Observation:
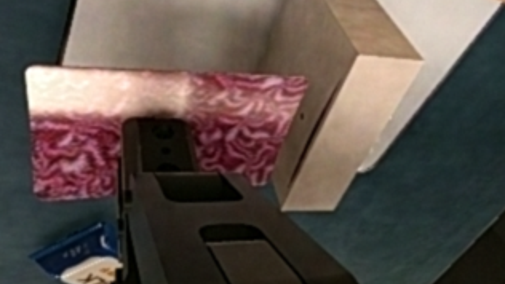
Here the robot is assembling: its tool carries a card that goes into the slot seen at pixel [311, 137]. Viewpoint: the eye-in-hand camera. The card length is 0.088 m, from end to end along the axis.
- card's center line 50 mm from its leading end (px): [150, 136]
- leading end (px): [286, 135]
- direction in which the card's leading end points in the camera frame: [0.96, 0.02, 0.29]
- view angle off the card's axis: 66°
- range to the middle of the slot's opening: 20.3 cm
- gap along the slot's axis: 19.8 mm

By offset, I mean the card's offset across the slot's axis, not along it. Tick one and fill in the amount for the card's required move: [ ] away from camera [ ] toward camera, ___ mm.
Away from camera, 19.5 mm

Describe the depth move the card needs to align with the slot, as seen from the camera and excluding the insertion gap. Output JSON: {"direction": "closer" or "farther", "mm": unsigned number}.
{"direction": "farther", "mm": 19.5}
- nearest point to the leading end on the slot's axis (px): [267, 136]
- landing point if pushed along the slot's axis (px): [334, 136]

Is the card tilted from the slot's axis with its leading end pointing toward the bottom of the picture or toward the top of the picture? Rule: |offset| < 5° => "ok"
ok

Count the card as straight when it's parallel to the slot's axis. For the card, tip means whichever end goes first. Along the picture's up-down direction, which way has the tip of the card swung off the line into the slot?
Upward
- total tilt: 2°
